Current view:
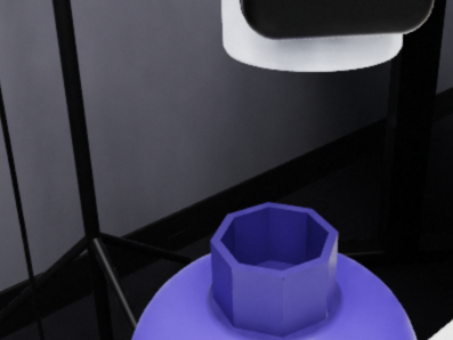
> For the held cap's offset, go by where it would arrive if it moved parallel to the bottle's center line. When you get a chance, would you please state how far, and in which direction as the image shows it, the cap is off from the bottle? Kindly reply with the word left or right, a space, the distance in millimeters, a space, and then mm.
right 4.9 mm
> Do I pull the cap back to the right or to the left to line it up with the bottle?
left
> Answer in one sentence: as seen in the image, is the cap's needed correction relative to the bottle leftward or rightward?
Its needed correction is leftward.
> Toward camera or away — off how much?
3.7 mm away from the camera.
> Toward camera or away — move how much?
3.7 mm toward the camera.
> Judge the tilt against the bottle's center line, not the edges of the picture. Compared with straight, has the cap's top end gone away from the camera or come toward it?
Away
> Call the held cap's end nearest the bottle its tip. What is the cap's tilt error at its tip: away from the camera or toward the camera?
The tip is off by 3° toward the camera.
